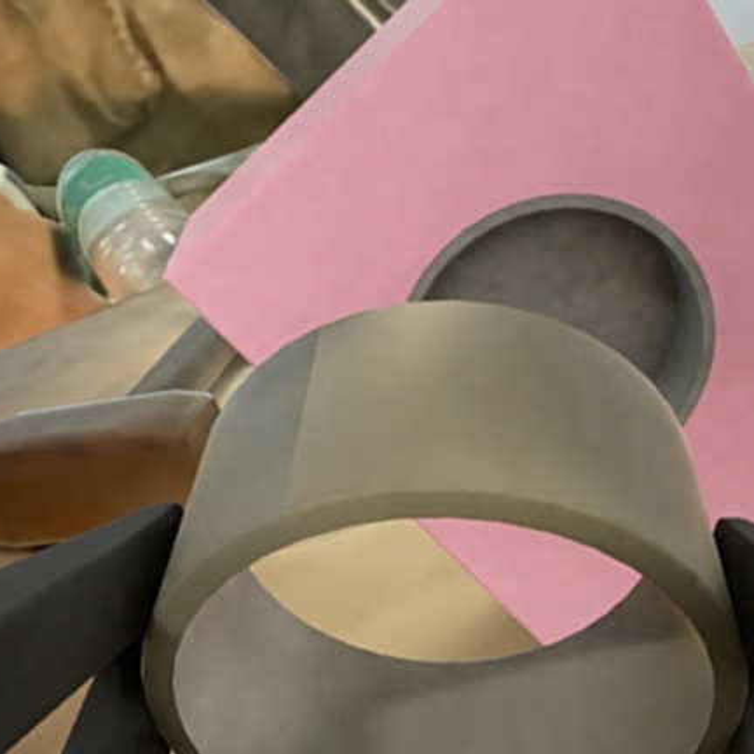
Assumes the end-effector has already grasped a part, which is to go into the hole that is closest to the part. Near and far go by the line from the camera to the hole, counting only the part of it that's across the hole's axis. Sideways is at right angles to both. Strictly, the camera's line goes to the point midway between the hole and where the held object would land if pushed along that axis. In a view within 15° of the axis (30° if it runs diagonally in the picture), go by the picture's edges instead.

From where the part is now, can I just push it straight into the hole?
Not yet. Tilt the part's back end 9.4 degrees to the right and 7.4 degrees nearer to the camera, pivoting on its leading end. Move the part 22.1 mm to the right and 24.2 mm further from the camera. Then slide it straight in.
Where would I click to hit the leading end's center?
[445, 518]
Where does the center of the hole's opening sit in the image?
[554, 362]
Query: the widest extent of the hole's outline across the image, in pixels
308 px
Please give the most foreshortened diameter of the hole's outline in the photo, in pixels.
273 px
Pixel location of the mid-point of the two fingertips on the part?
[445, 561]
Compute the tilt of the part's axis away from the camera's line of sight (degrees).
41.6 degrees
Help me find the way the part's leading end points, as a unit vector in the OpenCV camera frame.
[0.04, -0.69, 0.72]
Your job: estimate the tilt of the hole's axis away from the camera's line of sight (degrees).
25.4 degrees
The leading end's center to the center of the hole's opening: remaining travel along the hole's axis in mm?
80.2 mm
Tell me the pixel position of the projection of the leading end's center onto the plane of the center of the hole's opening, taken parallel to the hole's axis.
[403, 290]
